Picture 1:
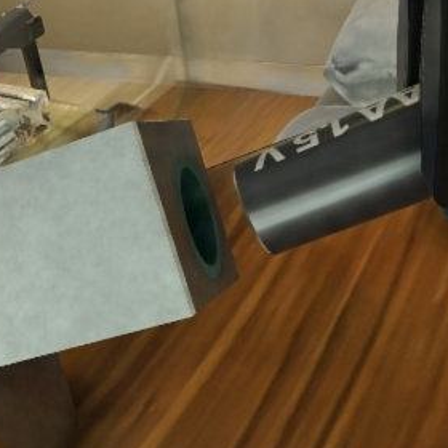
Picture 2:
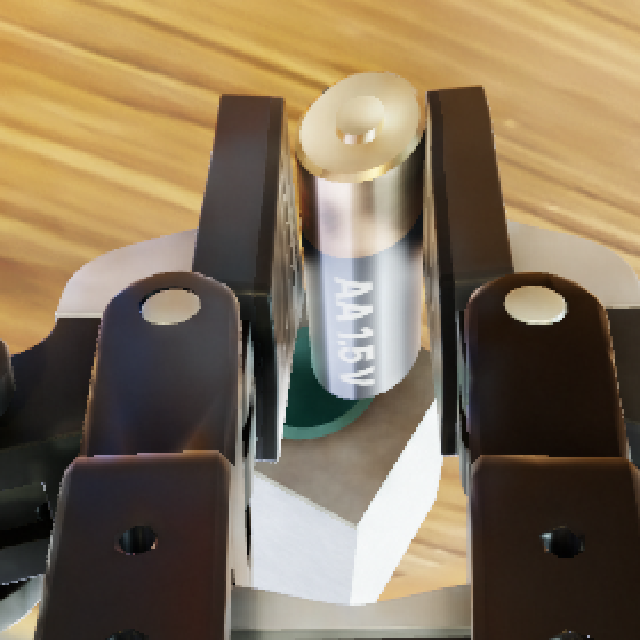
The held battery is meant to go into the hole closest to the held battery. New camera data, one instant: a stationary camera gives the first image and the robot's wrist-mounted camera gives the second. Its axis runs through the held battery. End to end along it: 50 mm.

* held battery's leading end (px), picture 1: (250, 210)
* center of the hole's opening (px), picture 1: (198, 216)
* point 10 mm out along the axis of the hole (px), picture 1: (258, 198)
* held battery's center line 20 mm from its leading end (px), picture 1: (380, 157)
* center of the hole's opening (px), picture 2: (313, 380)
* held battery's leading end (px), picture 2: (365, 355)
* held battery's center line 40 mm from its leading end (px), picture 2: (360, 171)
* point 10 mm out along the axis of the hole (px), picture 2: (316, 338)
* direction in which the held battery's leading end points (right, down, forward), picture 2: [0.03, 0.64, 0.77]
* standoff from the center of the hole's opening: 1.00 cm
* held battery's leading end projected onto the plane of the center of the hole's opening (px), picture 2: (361, 396)
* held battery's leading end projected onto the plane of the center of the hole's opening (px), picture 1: (189, 228)

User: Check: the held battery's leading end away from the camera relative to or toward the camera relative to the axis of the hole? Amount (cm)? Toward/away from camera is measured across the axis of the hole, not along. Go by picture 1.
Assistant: toward, 0.68 cm

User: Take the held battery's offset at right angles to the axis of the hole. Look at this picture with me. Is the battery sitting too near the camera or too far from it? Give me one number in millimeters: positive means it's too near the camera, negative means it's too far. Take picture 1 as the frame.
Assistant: +6.8 mm

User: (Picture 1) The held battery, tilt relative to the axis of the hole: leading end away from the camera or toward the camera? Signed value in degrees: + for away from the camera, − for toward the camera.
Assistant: -1

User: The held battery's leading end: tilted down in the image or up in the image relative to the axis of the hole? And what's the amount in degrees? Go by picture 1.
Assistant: down, 5°

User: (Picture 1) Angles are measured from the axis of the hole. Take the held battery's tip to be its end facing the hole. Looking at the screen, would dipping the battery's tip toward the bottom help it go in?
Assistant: No

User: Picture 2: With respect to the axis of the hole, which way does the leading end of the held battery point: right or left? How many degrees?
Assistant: right, 4°

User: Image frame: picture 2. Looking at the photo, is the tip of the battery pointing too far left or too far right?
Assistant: It's pointing too far right.
